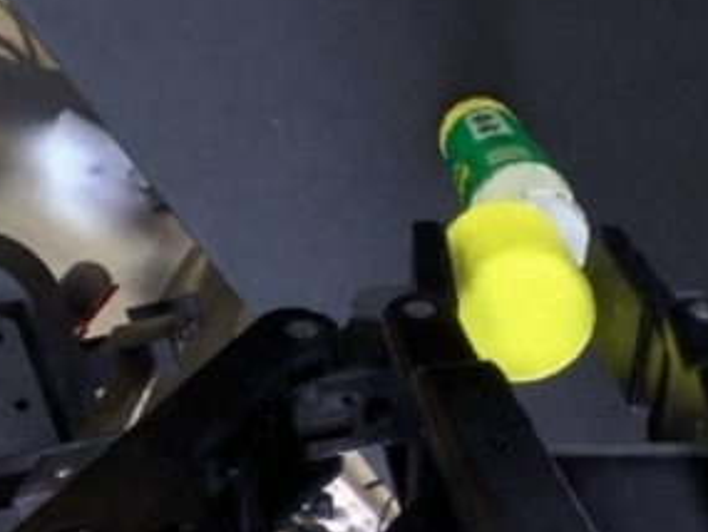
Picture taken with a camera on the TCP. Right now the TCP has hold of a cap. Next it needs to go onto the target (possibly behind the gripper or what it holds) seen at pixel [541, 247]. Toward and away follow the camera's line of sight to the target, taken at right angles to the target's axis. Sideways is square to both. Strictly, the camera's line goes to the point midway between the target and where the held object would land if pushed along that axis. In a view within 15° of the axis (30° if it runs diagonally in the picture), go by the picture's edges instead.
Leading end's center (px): (501, 260)
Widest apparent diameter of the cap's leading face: 130 px
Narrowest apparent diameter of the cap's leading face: 116 px
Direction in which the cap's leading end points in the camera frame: [-0.03, -0.34, 0.94]
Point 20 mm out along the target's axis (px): (561, 281)
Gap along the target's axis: 10.0 mm
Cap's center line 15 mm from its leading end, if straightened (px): (512, 288)
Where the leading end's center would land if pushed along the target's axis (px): (494, 244)

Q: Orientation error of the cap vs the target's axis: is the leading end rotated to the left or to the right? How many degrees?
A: Right, 1°

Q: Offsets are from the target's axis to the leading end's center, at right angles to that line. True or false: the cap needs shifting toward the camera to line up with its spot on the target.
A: False

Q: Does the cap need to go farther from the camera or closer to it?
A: Farther from the camera, by 6.3 mm.

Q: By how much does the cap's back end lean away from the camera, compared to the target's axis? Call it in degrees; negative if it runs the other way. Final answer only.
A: 0

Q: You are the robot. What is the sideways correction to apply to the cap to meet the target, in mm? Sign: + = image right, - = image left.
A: +10.3 mm
